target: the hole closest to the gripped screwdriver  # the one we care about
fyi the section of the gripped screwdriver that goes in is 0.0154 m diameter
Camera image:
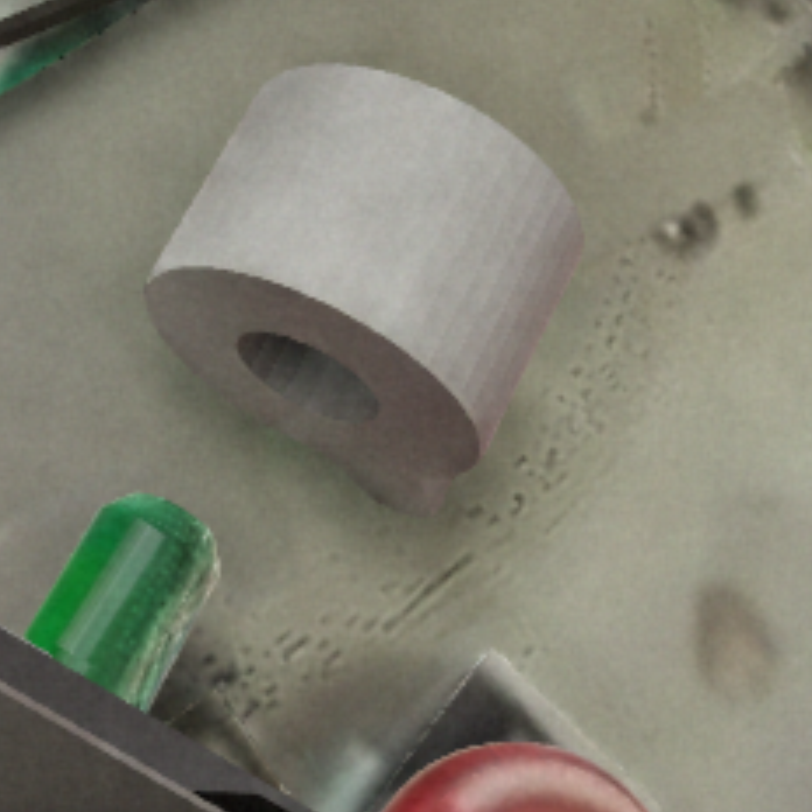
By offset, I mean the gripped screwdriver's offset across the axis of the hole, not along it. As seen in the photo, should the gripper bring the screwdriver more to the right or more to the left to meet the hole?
It should bring it more to the right.
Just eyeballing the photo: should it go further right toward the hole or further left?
It should go further right.
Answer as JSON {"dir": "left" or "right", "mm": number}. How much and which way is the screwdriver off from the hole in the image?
{"dir": "left", "mm": 6}
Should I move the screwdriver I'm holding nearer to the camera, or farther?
I should move it farther.
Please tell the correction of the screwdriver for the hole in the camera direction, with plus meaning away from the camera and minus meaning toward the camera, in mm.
+2 mm
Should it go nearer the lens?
No
